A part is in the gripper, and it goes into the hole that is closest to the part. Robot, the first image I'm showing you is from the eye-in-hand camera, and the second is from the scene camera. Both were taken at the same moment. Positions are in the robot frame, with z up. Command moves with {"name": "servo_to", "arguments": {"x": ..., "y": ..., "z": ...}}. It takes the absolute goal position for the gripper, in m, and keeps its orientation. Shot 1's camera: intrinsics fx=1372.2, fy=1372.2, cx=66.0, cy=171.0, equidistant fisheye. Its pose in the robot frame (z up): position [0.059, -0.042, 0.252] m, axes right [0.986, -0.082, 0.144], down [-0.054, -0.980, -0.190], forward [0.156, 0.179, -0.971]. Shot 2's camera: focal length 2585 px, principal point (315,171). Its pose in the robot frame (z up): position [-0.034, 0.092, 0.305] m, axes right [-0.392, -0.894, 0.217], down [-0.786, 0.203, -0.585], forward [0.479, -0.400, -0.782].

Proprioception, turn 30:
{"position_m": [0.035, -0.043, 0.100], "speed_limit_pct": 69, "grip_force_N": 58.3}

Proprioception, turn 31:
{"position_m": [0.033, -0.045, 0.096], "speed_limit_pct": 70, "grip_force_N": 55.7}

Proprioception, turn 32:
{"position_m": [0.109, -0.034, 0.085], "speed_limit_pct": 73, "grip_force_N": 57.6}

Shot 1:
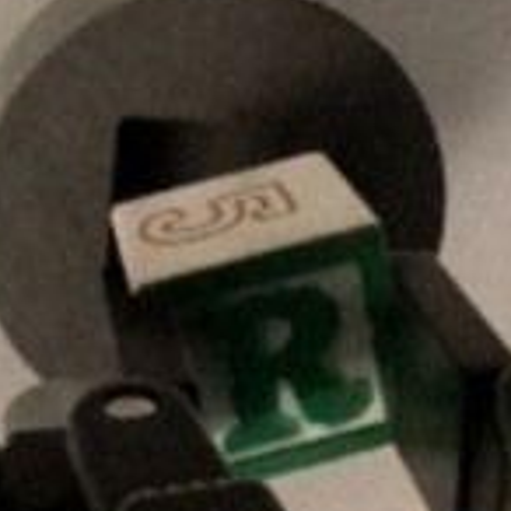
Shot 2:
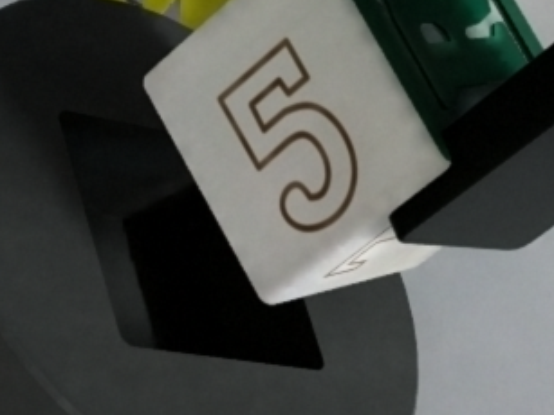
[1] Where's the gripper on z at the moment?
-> 0.085

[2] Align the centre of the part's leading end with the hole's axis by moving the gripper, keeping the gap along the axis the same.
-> {"name": "servo_to", "arguments": {"x": 0.108, "y": -0.031, "z": 0.086}}

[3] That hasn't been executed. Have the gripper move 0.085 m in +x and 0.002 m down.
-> {"name": "servo_to", "arguments": {"x": 0.194, "y": -0.034, "z": 0.083}}

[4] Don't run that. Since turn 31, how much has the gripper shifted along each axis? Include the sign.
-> [0.076, 0.011, -0.011]
